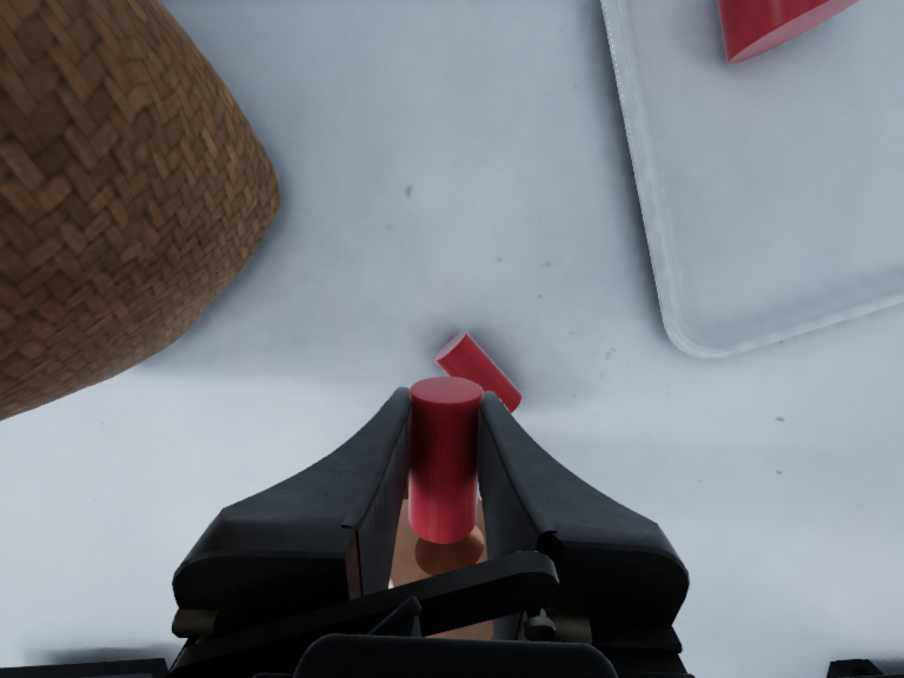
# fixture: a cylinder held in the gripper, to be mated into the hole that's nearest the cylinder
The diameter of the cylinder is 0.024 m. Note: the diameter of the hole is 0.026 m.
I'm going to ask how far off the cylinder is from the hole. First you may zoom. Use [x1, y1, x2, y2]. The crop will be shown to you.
[260, 300, 600, 640]
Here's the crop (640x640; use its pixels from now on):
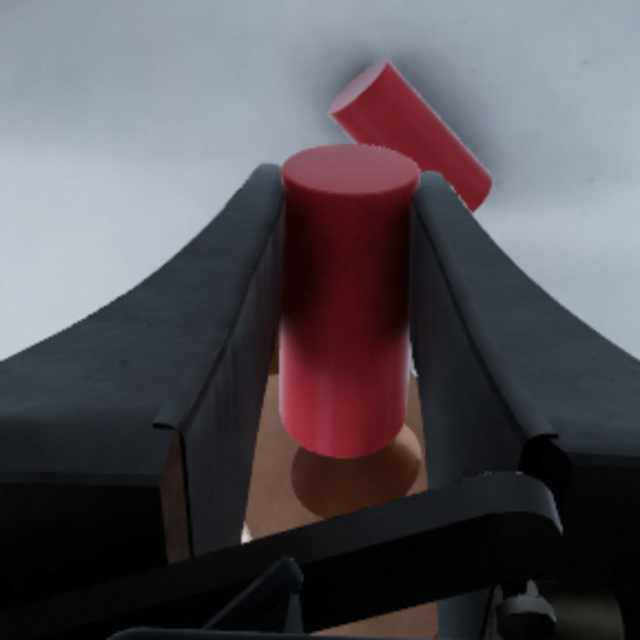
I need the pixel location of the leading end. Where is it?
(343, 408)
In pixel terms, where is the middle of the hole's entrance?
(355, 461)
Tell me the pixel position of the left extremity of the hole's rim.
(290, 478)
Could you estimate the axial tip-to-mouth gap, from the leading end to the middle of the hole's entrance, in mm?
14.1 mm
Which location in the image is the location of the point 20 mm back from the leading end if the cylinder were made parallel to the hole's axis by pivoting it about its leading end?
(326, 316)
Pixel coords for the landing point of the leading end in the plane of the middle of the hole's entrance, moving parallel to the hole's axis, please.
(355, 468)
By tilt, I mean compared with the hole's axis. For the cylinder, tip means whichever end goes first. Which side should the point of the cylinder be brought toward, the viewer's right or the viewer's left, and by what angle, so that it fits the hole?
The viewer's right, 11°
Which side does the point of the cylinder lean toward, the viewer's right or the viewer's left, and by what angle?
The viewer's left, 11°
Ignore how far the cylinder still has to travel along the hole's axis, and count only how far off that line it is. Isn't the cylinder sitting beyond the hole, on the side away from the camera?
No
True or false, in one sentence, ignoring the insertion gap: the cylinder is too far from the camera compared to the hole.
False, it is not too far from the camera.
